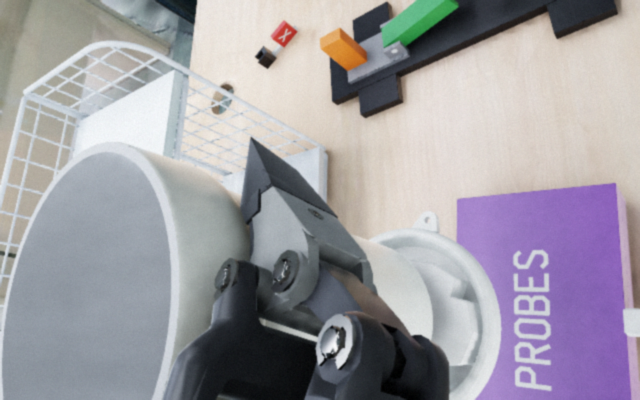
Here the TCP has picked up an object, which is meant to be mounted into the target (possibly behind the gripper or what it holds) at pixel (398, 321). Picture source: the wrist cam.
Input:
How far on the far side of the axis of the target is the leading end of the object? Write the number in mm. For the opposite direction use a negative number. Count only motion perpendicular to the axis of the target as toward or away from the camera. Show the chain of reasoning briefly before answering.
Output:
Leading end at (366,317), target at (398,321)
Gap along the axis ≈ 12.5 mm
Pushed straight in, it lands at (380,319)
Its miss has a component of 17.9 px farther from the camera
Scale that way ≈ 1.85 px/mm
Offset = 17.9 / 1.85 = 9.7 mm
Final answer: 9.7
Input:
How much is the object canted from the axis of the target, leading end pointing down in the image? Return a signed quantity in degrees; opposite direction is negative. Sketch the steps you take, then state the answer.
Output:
Leading end at (366,317)
50 mm back along its center line: (295,316)
If it were straight, that would be at (296,306)
The difference has a component of 9.7 px down in the image
At about 2.66 px/mm, that's 9.7 / 2.66 = 3.6 mm
Its tail end leans asin(3.6 / 50) = 4° that way, so its leading end points up in the image
Final answer: -4
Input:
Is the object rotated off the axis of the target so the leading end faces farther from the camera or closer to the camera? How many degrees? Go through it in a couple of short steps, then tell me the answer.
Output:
If it were straight, the object would be seen about 33° from end-on
It's seen about 33° from end-on
Its tail end leans 33 - 33 = 0°
Final answer: 0°
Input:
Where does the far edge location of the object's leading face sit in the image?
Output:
(311,308)
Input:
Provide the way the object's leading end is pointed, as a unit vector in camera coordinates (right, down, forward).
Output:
[0.62, 0.19, 0.76]
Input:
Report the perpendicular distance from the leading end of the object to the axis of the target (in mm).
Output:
9.7 mm
